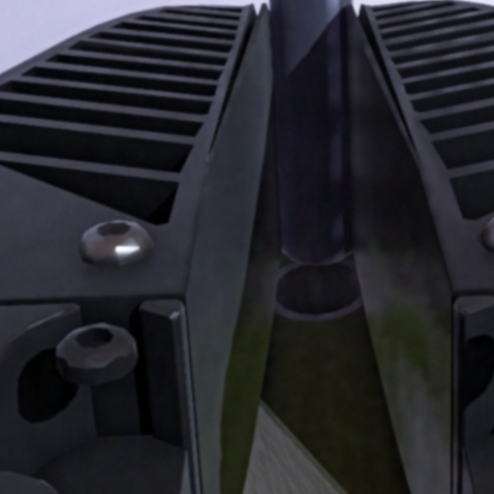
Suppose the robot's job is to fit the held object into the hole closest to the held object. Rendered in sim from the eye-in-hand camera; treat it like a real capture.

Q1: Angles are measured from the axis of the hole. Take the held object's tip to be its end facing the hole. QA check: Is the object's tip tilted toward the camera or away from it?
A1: The tip is tilted 3° toward the camera.
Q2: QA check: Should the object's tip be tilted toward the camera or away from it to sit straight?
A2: The tip should be tilted 3° away from the camera.
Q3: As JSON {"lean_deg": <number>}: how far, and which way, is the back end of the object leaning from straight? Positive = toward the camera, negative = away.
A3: {"lean_deg": -3}
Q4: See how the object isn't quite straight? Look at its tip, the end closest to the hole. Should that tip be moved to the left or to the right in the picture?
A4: Right
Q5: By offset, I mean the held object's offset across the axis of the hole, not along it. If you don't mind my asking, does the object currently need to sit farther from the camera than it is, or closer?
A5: closer
